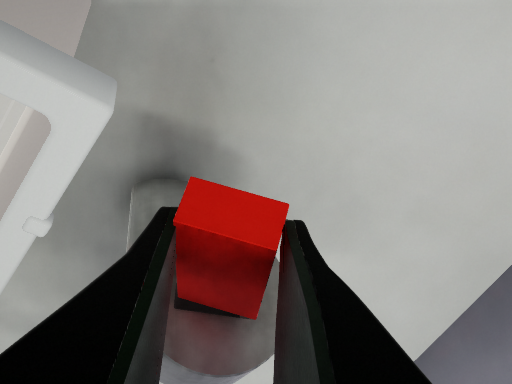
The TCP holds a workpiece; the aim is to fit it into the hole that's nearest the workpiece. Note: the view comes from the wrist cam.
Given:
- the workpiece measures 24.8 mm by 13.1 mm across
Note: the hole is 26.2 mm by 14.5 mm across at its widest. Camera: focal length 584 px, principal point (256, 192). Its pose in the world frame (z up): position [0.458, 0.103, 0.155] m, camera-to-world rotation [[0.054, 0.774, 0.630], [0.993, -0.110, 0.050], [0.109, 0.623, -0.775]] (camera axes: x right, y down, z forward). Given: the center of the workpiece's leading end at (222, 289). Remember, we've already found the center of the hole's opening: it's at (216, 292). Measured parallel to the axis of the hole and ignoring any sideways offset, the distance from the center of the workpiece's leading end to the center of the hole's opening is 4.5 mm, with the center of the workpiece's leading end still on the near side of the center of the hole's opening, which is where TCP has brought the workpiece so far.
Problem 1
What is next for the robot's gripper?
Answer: Tilt the workpiece's rear end 15° to the right, pivoting on its leading end. Roll it 14° anticlockwise, as seen from its rear end. Move the workpiece 0.6 mm to the left and 0.6 mm toward the top of the picture. Then guide it straight in.
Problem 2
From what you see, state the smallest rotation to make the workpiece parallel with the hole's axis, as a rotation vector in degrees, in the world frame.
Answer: [-5, 1, -14]
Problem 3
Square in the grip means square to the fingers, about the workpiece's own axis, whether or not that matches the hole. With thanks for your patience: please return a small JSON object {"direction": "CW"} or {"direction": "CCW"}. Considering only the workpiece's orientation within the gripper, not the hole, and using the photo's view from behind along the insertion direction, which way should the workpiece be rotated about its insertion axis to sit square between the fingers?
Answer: {"direction": "CCW"}
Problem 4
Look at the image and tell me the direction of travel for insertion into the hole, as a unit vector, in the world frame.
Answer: [0.86, -0.36, -0.36]
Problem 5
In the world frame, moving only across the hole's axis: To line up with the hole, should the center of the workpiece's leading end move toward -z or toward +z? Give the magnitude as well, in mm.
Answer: 0.6 mm -z
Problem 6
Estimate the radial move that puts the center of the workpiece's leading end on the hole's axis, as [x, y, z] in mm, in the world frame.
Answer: [-0.4, -0.5, -0.6]
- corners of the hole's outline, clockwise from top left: (177, 264), (256, 277), (255, 320), (173, 308)
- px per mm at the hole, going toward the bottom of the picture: 3.0
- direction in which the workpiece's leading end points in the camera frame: [-0.09, 0.50, 0.86]
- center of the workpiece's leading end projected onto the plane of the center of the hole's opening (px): (218, 294)
